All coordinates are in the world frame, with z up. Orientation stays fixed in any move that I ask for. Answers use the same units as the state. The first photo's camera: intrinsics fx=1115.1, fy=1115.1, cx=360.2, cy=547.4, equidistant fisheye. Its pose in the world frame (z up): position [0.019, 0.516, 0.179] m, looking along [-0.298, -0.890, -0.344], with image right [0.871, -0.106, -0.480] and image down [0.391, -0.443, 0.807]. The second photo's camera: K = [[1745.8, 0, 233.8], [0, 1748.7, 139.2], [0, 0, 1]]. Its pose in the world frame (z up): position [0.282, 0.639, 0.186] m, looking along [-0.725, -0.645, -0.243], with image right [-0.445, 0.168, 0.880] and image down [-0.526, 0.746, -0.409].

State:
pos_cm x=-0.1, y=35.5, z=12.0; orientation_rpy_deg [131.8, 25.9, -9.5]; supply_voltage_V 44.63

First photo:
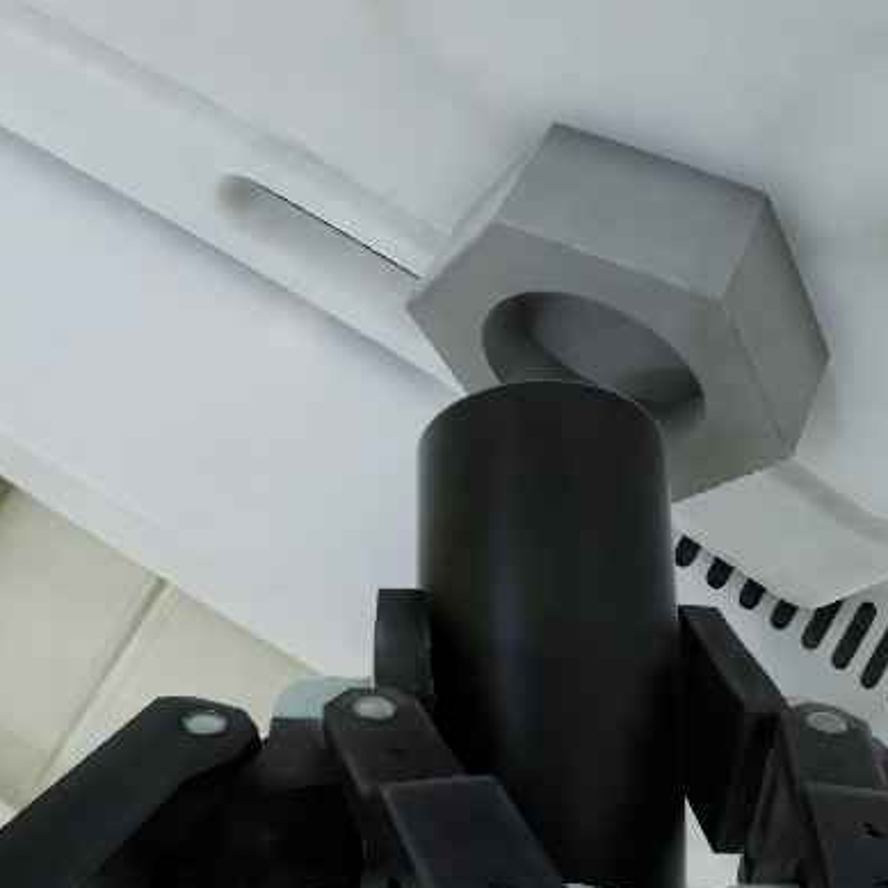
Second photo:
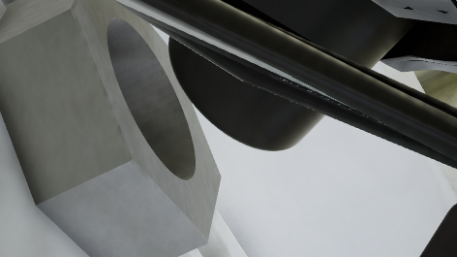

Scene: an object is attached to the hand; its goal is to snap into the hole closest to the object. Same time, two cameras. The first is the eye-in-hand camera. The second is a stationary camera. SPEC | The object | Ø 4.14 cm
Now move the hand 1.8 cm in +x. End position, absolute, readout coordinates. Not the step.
x=1.7, y=35.5, z=12.0
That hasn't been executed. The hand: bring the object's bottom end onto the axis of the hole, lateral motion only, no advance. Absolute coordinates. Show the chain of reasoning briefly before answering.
Now at x=-0.1, y=35.5, z=12.0
Move by x=0.1, y=-0.7, z=0.0
x: -0.1 + 0.1 = 0.0
y: 35.5 - 0.7 = 34.8
z: 12.0 + 0.0 = 12.0
Final answer: x=0.0, y=34.8, z=12.0
